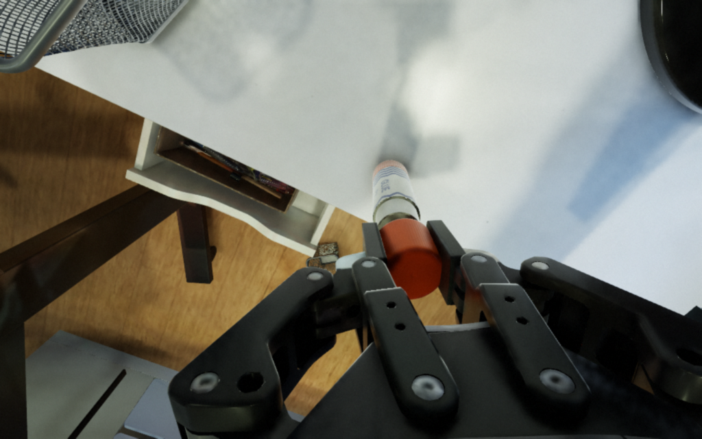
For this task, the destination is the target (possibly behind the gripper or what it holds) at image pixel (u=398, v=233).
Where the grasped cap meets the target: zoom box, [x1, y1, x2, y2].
[350, 180, 470, 300]
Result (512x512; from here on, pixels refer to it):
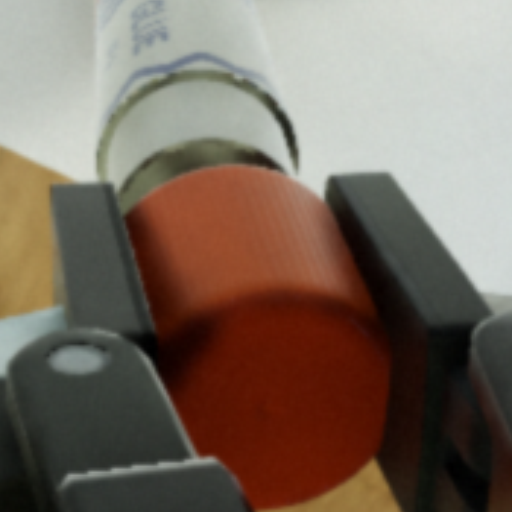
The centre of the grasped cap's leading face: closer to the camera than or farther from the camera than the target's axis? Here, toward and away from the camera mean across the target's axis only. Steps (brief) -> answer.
Leading end at (222, 272), target at (207, 228)
Gap along the axis ≈ 17.0 mm
Pushed straight on, it lands at (211, 206)
Its miss has a component of 21.2 px closer to the camera
Scale that way ≈ 7.52 px/mm
Offset = 21.2 / 7.52 = 2.8 mm
Answer: Closer
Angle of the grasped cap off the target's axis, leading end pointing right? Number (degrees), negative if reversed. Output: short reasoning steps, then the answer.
Leading end at (222, 272)
20 mm back along its center line: (258, 382)
If it were straight, that would be at (238, 367)
The difference has a component of 17.9 px right
At about 10.34 px/mm, that's 17.9 / 10.34 = 1.7 mm
Its back end leans asin(1.7 / 20) = 5° that way, so its leading end points left
Answer: -5
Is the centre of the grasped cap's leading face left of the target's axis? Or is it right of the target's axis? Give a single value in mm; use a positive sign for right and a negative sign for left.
0.9
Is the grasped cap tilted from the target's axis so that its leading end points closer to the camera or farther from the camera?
Closer
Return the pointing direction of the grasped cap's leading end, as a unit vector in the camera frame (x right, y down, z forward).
[-0.05, -0.48, 0.87]
